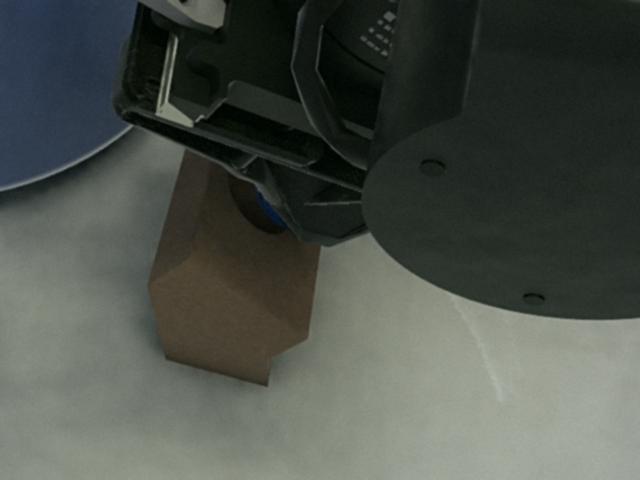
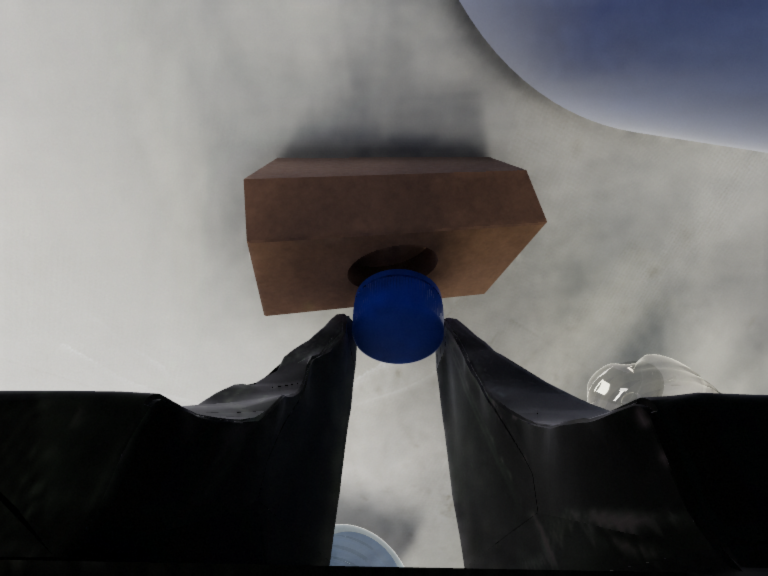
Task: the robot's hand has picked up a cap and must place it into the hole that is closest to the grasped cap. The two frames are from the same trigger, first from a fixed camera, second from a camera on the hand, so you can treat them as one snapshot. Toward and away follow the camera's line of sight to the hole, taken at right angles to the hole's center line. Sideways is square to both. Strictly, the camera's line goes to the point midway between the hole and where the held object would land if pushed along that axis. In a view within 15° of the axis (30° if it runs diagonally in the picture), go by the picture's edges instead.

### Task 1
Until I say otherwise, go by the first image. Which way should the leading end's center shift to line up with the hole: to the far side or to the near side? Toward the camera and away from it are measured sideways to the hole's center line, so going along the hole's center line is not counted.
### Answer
near side

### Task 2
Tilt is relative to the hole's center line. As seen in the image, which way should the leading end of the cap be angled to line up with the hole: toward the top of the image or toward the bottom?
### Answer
top

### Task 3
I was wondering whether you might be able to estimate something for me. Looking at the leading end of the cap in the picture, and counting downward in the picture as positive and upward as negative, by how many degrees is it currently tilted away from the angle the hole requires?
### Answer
+10°

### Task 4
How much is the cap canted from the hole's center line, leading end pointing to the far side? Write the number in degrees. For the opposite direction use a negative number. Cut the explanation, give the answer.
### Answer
23
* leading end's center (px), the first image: (295, 190)
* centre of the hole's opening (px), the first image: (262, 194)
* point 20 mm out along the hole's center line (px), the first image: (302, 167)
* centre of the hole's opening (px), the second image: (392, 269)
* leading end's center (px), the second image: (398, 302)
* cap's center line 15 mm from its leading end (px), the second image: (398, 336)
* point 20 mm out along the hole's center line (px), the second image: (404, 325)
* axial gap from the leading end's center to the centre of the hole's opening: 0.89 cm
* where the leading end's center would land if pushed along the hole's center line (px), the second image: (393, 278)
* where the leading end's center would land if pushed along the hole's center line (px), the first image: (277, 202)

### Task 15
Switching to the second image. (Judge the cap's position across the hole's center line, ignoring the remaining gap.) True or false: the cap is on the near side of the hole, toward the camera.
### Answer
False

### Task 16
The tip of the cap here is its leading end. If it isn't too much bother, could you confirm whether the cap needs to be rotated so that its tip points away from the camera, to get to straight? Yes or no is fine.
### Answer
No
